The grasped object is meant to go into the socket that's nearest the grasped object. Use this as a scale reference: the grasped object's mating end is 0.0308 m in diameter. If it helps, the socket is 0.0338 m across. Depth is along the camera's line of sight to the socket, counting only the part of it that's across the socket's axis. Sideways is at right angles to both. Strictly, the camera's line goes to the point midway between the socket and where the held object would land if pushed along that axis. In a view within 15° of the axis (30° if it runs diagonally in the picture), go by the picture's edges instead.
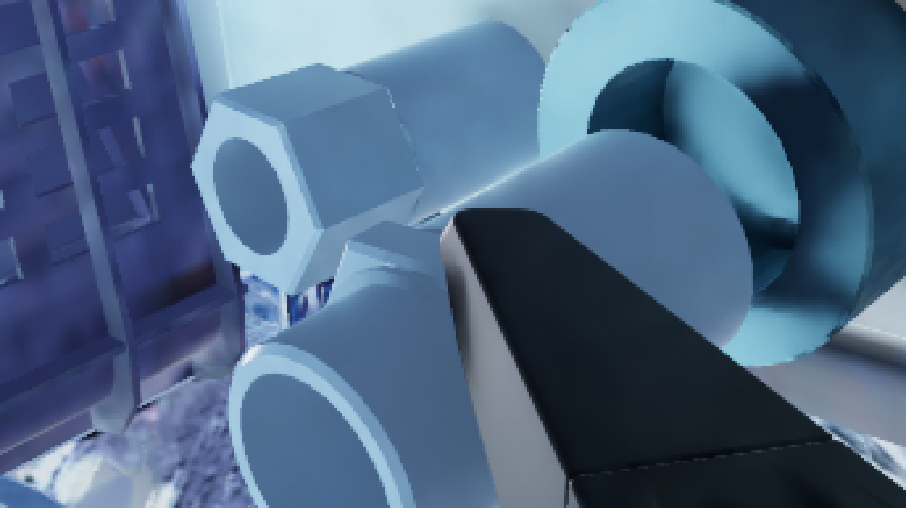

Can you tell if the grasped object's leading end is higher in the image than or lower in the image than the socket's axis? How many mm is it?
Lower, 4.3 mm
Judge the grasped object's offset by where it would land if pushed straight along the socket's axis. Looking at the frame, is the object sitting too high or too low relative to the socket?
Too low
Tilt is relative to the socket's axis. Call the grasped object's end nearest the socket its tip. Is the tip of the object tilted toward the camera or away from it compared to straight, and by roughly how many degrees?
Away from the camera, 4°
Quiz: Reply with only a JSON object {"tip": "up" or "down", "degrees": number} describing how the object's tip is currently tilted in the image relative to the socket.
{"tip": "up", "degrees": 2}
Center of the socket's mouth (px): (684, 181)
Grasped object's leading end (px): (644, 244)
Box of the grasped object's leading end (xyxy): [546, 127, 756, 357]
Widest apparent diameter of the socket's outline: 261 px
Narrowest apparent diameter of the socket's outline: 189 px
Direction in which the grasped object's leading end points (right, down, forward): [0.65, -0.27, 0.70]
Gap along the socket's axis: 12.0 mm
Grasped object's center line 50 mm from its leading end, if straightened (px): (333, 435)
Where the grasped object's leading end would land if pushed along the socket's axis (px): (700, 210)
